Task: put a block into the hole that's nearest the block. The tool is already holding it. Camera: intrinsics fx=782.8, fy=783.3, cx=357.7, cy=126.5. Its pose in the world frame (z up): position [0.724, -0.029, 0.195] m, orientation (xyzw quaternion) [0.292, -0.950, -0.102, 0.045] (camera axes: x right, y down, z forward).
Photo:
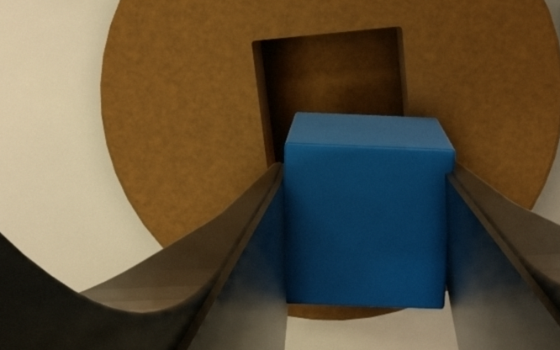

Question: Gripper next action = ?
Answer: Twist the block 8 degrees counterclockwise, as seen from its rear end. Shift the block 5.9 mm left and 16.1 mm up in the image. Then slide it straight in.

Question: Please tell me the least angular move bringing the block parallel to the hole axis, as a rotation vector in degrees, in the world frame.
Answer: [0, -1, 0]

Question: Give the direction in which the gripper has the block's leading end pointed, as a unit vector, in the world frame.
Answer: [-0.02, 0.01, -1.00]

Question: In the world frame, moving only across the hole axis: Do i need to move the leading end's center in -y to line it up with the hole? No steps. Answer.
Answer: Yes

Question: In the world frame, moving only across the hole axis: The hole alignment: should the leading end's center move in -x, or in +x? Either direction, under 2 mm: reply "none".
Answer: +x

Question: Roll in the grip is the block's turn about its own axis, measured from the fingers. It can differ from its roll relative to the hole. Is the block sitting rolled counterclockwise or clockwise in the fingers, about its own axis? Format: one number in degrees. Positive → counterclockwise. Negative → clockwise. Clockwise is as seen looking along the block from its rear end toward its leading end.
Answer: -5

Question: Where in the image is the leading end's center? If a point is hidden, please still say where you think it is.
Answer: (363, 183)

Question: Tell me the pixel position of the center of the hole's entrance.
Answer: (334, 107)

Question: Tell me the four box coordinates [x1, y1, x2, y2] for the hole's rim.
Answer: [251, 25, 414, 186]

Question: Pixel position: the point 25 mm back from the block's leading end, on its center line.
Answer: (366, 222)

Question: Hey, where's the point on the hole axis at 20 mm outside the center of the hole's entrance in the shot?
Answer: (334, 129)

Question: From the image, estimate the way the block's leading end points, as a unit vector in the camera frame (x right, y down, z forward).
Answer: [-0.01, -0.21, 0.98]

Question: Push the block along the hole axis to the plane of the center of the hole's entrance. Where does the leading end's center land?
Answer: (363, 182)

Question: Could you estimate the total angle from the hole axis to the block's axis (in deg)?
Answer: 1 degree
